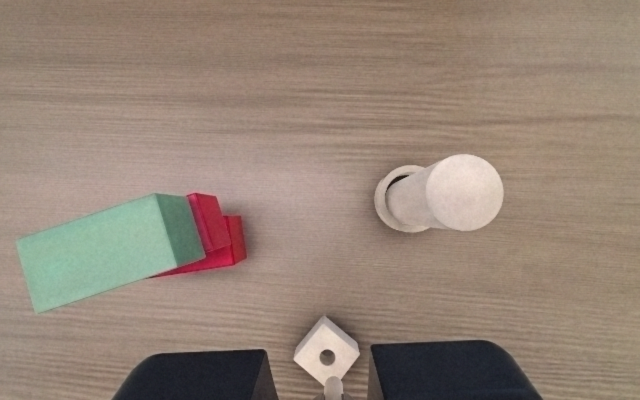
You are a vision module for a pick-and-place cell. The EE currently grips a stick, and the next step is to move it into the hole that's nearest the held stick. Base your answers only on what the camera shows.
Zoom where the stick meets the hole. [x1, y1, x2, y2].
[290, 300, 390, 400]
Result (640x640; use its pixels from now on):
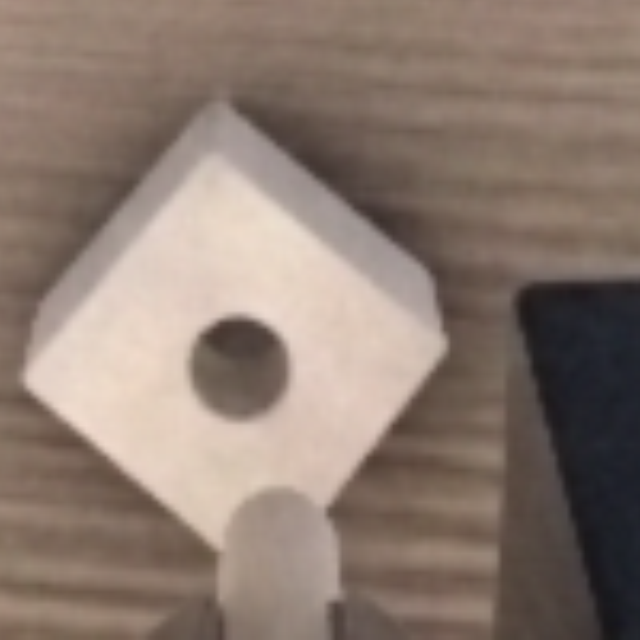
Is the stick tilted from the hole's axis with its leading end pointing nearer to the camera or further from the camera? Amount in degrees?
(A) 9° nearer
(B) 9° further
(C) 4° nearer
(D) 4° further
B
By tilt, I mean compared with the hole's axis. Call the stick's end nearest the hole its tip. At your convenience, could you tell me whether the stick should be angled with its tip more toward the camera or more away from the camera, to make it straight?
Toward
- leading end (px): [279, 548]
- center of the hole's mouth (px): [240, 370]
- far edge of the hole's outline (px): [240, 422]
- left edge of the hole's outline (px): [189, 369]
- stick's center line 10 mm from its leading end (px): [279, 598]
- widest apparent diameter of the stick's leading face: 126 px
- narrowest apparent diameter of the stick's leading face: 114 px
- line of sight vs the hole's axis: 24°
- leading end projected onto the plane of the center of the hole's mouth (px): [275, 361]
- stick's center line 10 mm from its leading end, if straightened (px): [280, 620]
